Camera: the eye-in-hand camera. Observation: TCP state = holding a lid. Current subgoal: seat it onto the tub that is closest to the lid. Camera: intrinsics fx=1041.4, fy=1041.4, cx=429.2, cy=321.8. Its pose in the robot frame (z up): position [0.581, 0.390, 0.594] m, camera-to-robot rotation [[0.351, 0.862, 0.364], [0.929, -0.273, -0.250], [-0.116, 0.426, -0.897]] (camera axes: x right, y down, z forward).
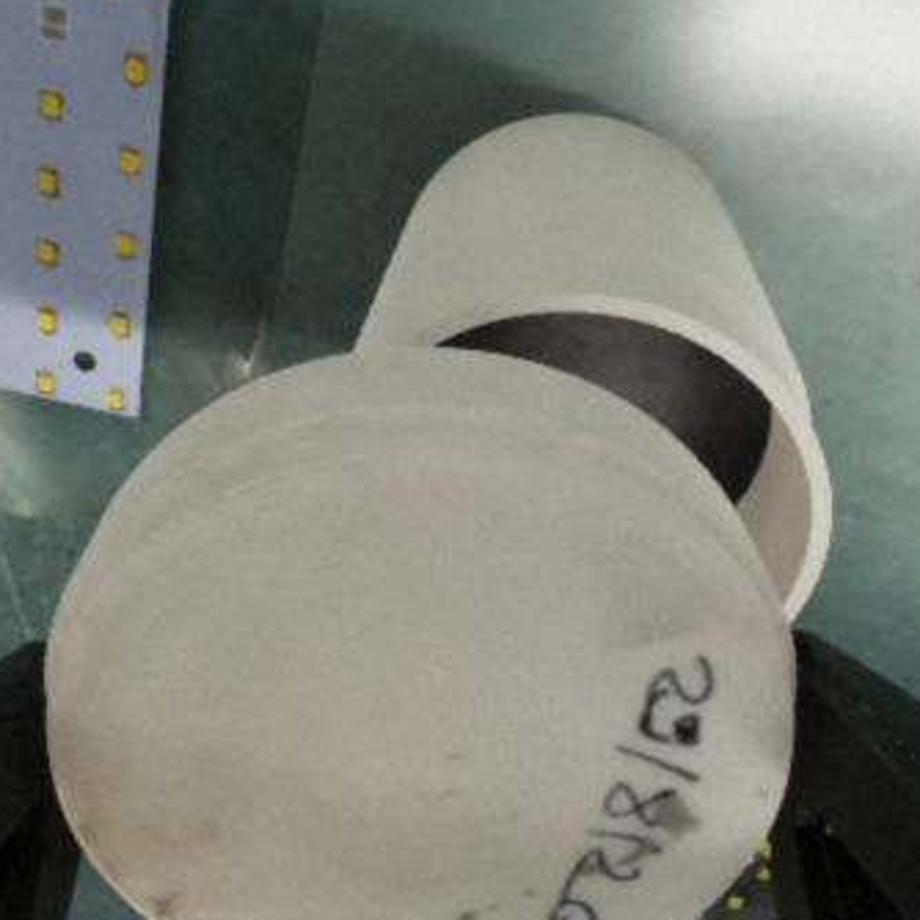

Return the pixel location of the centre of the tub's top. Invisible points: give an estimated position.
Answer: (566, 525)
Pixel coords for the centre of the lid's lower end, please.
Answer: (421, 641)
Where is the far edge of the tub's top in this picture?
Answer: (543, 714)
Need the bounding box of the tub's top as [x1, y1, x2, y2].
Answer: [320, 291, 830, 715]
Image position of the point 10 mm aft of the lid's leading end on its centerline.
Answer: (420, 724)
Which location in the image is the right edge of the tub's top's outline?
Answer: (829, 552)
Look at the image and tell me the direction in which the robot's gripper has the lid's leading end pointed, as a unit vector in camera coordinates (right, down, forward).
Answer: [0.00, -0.42, 0.91]
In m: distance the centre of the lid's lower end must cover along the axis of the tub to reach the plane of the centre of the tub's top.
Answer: 0.016 m
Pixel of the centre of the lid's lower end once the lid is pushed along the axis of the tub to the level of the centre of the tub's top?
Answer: (439, 538)
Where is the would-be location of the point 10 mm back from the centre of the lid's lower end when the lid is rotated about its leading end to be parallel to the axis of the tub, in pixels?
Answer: (407, 724)
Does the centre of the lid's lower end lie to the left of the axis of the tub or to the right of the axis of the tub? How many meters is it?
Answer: 0.013 m left
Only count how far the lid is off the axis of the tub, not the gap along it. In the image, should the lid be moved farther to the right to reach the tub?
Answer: Yes
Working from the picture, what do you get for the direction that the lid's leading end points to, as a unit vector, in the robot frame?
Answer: [-0.04, -0.11, -0.99]
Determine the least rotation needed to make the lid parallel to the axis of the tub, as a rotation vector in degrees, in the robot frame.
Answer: [6, -2, 0]
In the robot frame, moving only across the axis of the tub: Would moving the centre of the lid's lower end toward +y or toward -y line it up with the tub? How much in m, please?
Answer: 0.013 m +y
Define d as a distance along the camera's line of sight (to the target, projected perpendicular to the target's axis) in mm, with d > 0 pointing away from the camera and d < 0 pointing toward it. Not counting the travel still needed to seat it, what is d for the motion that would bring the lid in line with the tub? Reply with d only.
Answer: -3
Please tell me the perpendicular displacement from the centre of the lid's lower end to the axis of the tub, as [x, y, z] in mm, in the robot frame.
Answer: [2.1, 13.5, 0.0]
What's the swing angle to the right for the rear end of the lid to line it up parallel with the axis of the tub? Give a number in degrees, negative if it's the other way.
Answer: -7
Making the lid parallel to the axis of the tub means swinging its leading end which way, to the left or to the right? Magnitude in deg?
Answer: 7 degrees right
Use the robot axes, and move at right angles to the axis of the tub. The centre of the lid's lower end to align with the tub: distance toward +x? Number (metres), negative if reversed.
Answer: 0.002
